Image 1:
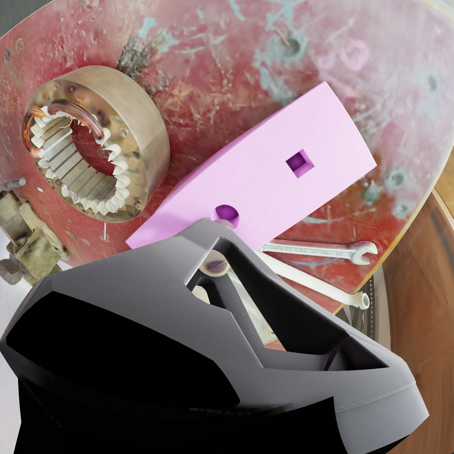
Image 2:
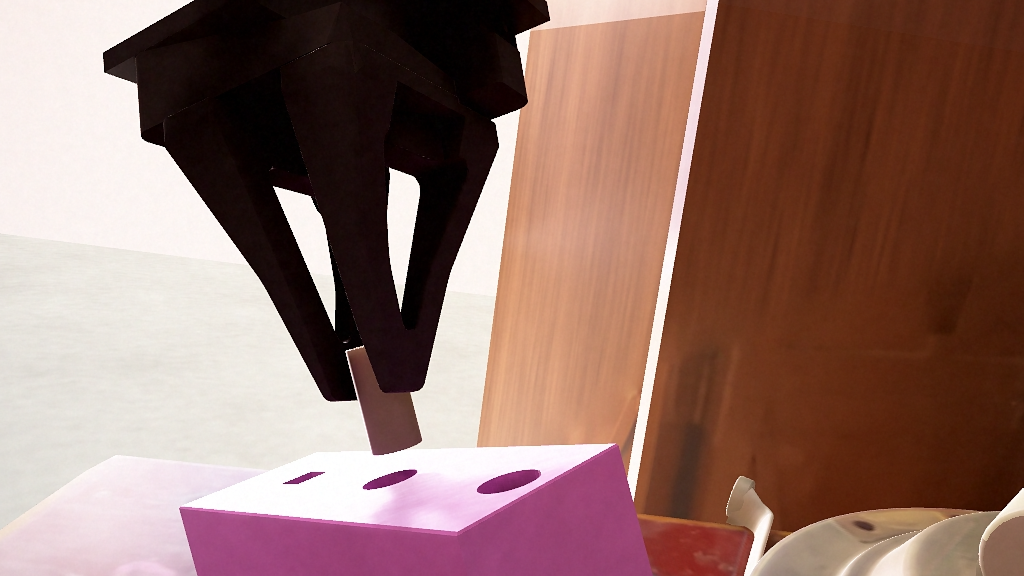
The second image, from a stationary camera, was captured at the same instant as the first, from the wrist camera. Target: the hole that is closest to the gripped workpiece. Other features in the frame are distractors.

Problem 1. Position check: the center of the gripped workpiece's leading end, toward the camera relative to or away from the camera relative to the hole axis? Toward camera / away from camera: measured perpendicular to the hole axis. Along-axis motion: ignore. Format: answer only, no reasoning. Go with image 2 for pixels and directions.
toward
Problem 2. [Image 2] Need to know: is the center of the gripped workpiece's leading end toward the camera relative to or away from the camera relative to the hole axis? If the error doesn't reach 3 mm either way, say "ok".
ok
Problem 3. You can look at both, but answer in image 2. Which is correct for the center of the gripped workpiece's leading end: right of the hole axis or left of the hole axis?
right
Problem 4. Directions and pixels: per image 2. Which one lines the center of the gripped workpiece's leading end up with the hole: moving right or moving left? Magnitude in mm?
left, 4 mm
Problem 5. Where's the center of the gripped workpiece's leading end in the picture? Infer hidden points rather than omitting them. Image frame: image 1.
(221, 231)
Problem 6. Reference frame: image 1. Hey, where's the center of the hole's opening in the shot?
(225, 218)
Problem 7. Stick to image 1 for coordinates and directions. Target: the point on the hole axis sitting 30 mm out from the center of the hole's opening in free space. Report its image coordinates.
(216, 247)
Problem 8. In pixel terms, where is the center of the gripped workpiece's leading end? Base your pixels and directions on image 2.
(397, 447)
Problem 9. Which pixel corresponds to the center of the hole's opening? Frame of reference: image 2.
(390, 479)
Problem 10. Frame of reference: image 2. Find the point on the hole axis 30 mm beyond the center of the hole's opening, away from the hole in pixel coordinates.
(359, 365)
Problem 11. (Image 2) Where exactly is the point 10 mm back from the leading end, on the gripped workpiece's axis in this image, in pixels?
(387, 409)
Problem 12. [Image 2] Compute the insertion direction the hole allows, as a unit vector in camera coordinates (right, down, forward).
[0.26, 0.97, 0.02]
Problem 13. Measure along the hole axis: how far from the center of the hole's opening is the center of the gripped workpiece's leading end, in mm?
7 mm
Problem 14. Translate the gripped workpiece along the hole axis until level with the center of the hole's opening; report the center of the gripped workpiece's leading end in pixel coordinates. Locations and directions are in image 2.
(404, 475)
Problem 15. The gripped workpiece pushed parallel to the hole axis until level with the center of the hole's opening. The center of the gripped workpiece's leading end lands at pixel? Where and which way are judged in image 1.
(223, 225)
